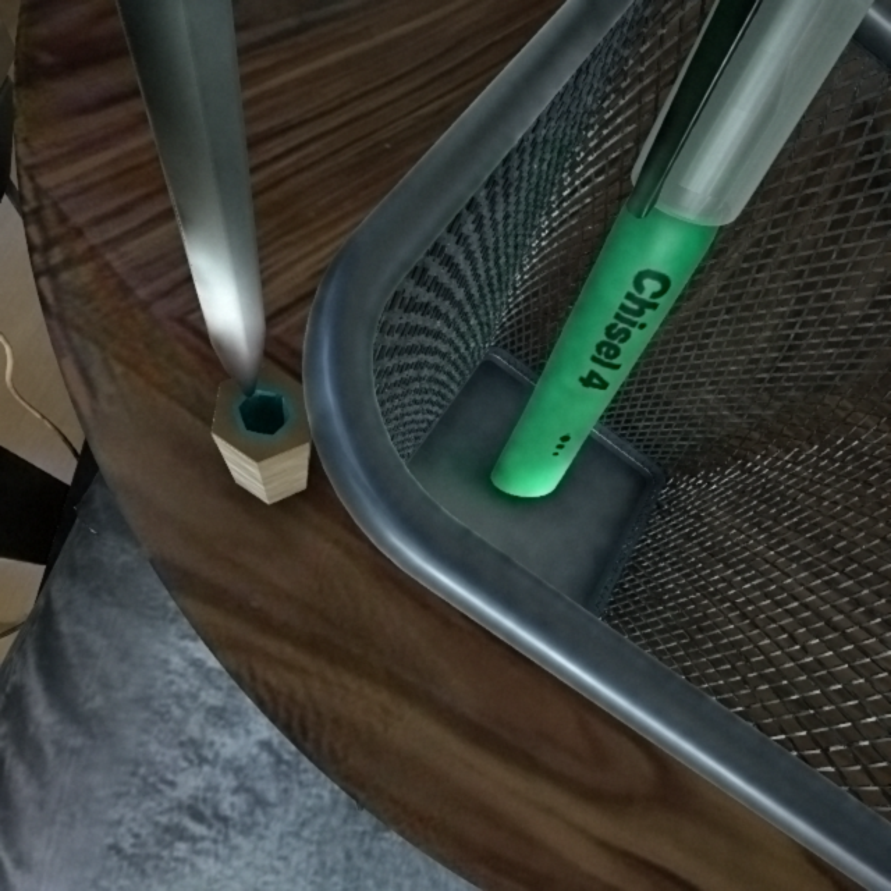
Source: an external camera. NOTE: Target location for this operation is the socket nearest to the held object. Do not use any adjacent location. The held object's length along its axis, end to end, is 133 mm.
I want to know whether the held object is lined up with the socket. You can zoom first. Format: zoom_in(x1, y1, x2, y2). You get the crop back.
zoom_in(150, 300, 340, 490)
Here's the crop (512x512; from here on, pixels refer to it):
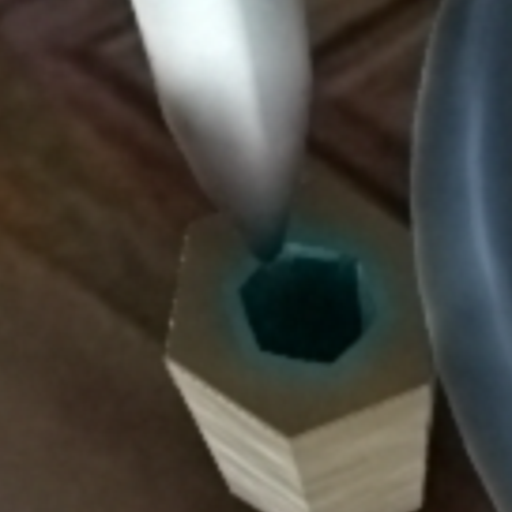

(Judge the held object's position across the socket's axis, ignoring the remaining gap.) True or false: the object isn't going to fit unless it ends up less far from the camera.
True

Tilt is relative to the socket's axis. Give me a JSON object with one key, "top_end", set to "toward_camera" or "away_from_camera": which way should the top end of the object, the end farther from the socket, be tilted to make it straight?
{"top_end": "toward_camera"}
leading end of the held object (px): [267, 256]
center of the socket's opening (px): [309, 303]
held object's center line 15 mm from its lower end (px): [245, 143]
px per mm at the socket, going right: 14.9
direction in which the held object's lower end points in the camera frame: [-0.24, 0.37, 0.90]
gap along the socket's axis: 2 mm
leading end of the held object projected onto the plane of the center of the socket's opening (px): [269, 268]
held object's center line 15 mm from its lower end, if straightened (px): [245, 165]
